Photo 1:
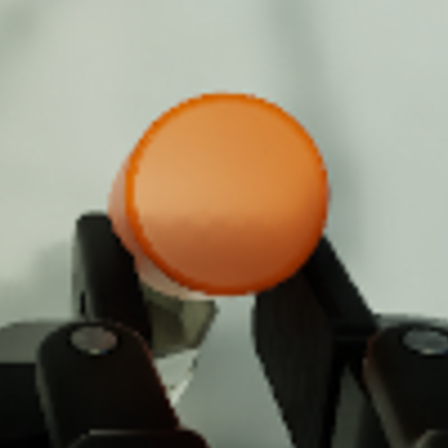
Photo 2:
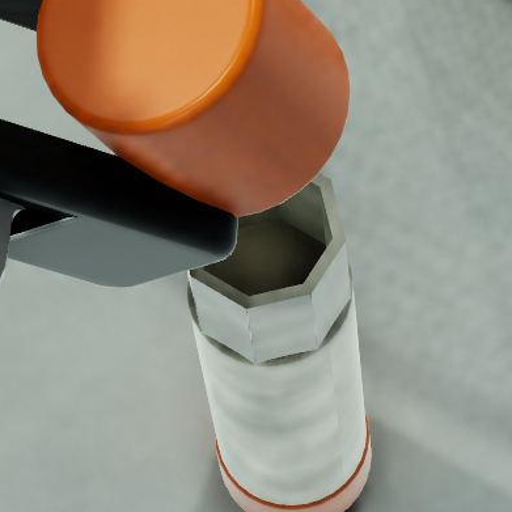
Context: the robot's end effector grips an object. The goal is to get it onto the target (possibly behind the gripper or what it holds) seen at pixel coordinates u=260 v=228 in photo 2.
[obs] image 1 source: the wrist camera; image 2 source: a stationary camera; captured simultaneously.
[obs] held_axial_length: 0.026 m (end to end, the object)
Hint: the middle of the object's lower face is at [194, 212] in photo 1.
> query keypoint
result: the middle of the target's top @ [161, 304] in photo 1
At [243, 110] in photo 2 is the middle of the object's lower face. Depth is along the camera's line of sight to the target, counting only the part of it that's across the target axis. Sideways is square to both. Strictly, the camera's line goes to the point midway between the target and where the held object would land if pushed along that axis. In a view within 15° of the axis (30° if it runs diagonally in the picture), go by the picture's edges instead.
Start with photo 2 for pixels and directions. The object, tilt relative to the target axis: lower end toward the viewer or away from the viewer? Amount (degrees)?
Toward, 4°

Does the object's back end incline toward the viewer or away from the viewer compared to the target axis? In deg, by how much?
Away, 4°

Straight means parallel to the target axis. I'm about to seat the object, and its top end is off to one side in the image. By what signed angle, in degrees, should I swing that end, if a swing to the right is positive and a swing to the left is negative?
19°

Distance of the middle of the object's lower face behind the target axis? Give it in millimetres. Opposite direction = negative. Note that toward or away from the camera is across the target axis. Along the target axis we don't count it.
-0.1

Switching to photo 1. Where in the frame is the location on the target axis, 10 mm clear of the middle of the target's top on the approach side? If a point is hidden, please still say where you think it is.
[168, 282]

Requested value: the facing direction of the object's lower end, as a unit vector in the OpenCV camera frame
[-0.03, 0.08, 1.00]

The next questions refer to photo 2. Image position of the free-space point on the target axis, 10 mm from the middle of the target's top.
[257, 198]

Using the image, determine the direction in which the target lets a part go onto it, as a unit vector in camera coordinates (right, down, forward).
[0.05, 0.33, 0.94]

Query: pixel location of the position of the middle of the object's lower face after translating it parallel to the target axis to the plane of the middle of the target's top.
[258, 229]

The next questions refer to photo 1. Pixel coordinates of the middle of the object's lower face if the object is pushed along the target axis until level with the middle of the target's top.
[162, 305]
